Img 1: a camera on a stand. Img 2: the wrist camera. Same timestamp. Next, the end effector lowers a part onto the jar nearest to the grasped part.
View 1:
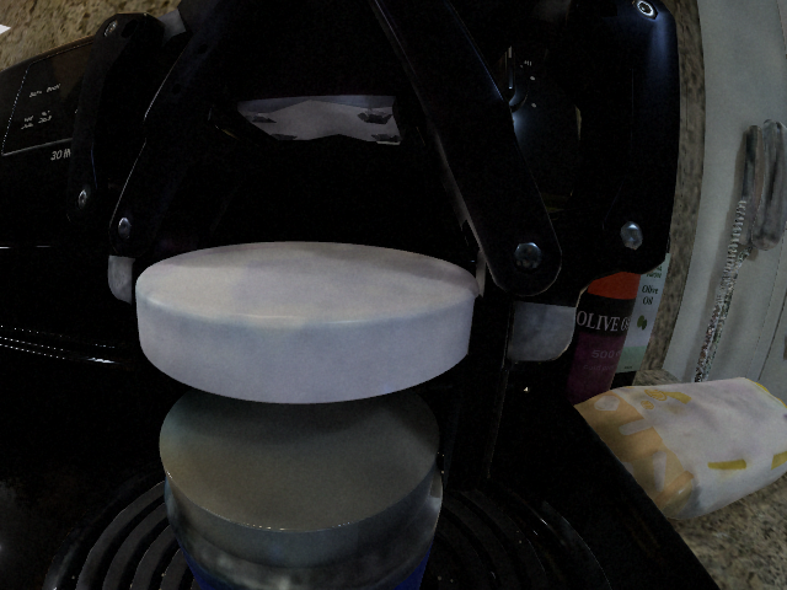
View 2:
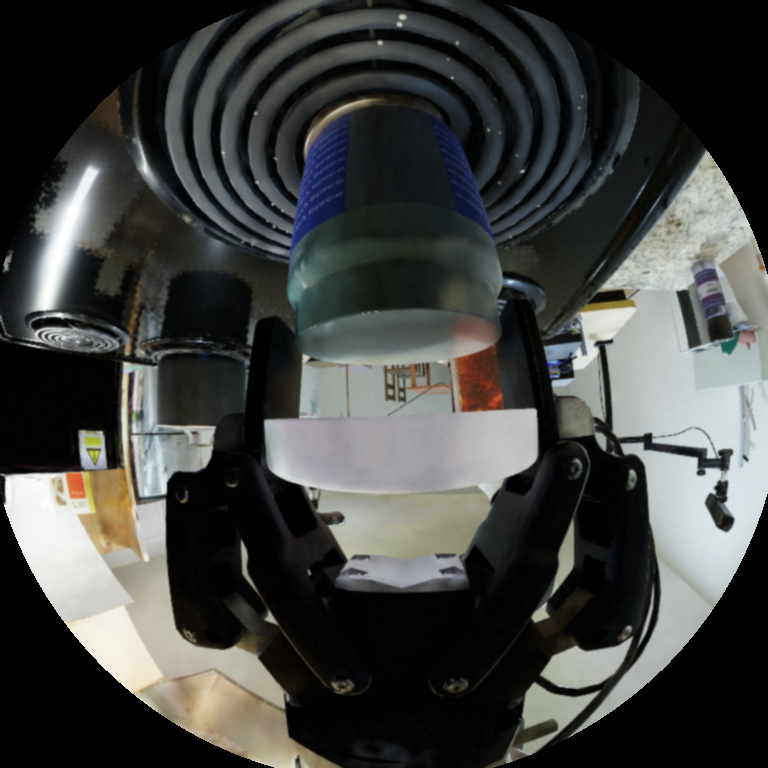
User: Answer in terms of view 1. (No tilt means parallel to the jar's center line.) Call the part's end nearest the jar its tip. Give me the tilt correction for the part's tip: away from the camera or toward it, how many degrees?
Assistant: Away from the camera, 2°
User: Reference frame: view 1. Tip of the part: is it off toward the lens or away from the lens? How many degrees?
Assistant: Toward the lens, 2°
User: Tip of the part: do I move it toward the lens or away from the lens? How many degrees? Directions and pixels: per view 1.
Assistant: Away from the lens, 2°
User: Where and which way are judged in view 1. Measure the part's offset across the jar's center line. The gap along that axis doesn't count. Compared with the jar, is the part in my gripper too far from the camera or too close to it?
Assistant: It's too far from the camera.
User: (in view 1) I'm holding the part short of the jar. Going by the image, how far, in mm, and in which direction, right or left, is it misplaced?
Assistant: 3 mm, right
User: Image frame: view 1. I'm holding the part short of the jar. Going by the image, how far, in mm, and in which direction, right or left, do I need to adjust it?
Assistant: 3 mm, left
